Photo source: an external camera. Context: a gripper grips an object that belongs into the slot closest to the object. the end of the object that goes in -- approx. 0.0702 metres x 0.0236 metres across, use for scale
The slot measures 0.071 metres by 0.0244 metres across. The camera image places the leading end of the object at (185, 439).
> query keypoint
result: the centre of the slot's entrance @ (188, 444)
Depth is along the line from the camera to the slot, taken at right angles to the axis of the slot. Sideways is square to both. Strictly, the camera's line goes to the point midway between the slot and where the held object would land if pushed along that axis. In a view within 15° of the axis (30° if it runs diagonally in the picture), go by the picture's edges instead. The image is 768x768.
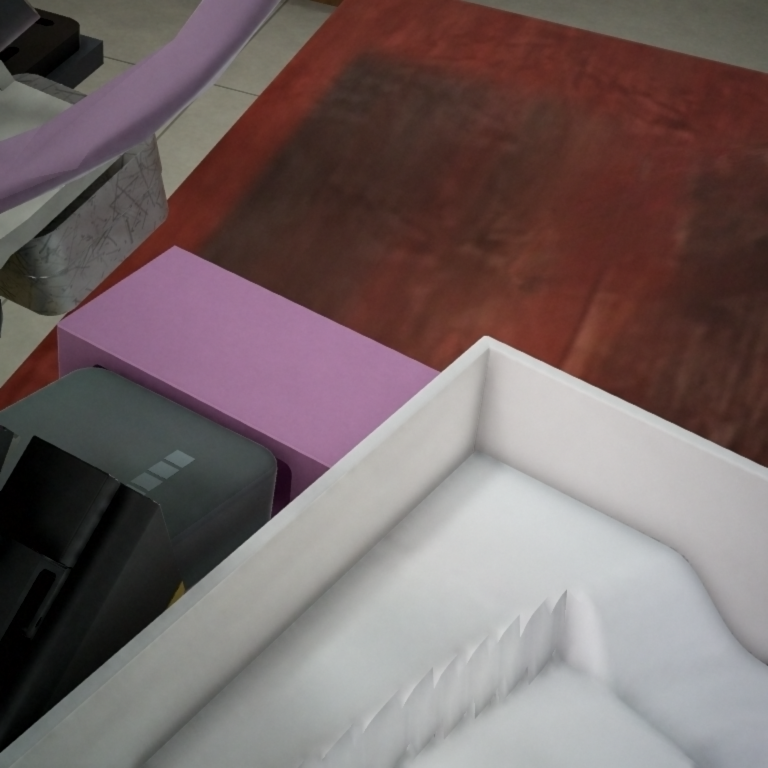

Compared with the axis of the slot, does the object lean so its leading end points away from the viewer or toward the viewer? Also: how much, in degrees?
6° away
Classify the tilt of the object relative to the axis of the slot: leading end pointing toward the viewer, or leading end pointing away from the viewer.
Away
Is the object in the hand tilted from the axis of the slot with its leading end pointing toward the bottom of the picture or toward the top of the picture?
Down
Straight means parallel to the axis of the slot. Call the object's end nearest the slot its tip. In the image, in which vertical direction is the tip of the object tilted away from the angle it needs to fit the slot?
Down
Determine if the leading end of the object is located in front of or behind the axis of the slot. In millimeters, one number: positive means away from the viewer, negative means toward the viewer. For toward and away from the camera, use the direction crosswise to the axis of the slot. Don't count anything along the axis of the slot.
-2.6
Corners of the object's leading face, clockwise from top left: (102, 363), (279, 450), (270, 517), (97, 428)
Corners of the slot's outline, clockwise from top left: (91, 360), (292, 465), (287, 531), (93, 425)
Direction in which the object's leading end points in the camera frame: [0.53, -0.37, 0.76]
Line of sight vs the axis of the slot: 53°
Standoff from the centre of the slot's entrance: 1.7 mm
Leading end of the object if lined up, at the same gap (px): (184, 447)
